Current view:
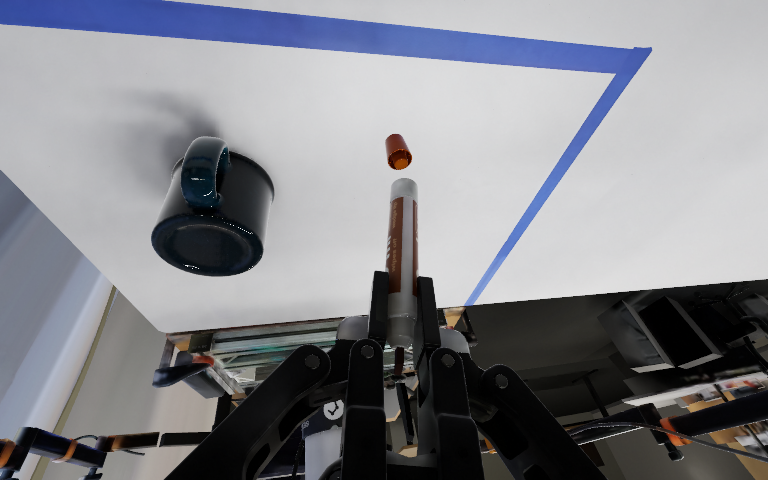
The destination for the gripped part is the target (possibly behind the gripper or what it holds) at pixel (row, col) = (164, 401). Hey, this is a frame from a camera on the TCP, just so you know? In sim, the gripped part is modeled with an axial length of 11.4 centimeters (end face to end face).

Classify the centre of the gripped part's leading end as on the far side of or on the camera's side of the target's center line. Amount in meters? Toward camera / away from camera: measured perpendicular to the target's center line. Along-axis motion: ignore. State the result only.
0.0044 m to the camera's side

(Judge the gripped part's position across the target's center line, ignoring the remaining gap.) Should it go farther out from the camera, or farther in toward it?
Farther out from the camera, 4.4 mm.

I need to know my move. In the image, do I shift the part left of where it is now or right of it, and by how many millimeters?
Right of it, 2.8 mm

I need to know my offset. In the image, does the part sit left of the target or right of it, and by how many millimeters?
Left of it, 2.8 mm

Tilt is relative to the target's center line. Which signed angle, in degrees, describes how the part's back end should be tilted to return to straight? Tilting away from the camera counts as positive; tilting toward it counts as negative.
+4°

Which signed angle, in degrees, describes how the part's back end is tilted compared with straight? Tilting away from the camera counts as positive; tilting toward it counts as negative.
-4°

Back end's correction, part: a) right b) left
a

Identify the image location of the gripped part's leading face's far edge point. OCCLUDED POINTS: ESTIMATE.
(407, 198)

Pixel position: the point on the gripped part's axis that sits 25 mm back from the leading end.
(403, 216)

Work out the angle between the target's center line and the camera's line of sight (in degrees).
39

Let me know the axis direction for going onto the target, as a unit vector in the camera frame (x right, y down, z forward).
[-0.16, -0.76, 0.63]

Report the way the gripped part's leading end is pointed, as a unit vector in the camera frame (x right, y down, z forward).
[0.06, -0.77, 0.64]

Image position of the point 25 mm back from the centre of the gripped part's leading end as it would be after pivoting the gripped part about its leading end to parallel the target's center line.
(412, 216)

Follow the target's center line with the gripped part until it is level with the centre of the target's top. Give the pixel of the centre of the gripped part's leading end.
(395, 160)
